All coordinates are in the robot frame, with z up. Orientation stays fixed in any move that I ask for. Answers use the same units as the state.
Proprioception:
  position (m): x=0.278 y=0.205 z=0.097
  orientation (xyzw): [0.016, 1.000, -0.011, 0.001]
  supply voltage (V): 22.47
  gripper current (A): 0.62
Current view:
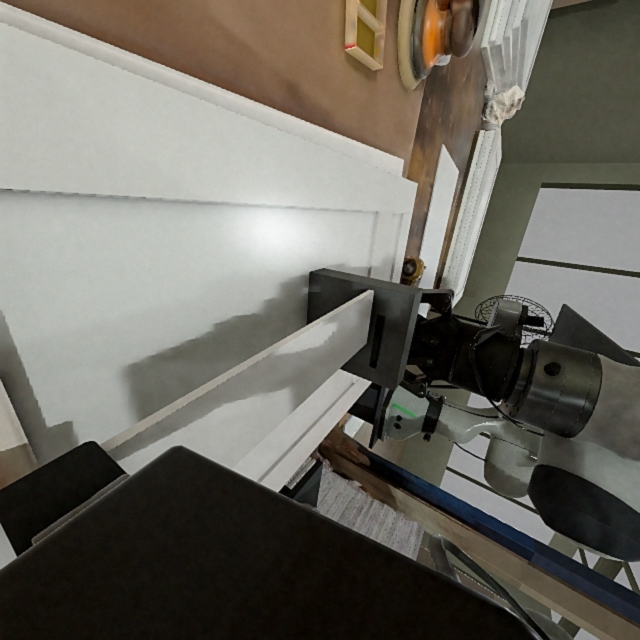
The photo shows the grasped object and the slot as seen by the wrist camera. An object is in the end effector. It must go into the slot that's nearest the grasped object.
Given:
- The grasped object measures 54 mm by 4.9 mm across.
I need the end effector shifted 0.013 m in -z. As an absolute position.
x=0.278 y=0.205 z=0.084
